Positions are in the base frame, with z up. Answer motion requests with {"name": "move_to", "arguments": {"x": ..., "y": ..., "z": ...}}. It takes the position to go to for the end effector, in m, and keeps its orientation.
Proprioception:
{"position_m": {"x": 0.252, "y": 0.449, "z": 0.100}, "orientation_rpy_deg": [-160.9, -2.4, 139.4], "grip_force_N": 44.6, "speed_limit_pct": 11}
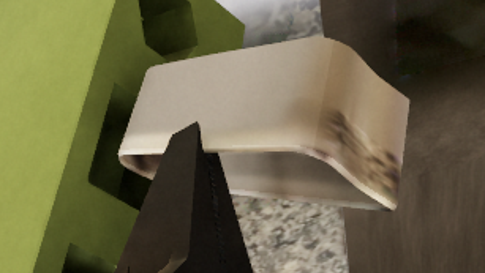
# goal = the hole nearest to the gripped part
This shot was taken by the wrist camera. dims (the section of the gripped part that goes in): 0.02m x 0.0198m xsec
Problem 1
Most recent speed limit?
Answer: 11%
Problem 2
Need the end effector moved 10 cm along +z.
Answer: {"name": "move_to", "arguments": {"x": 0.252, "y": 0.449, "z": 0.200}}
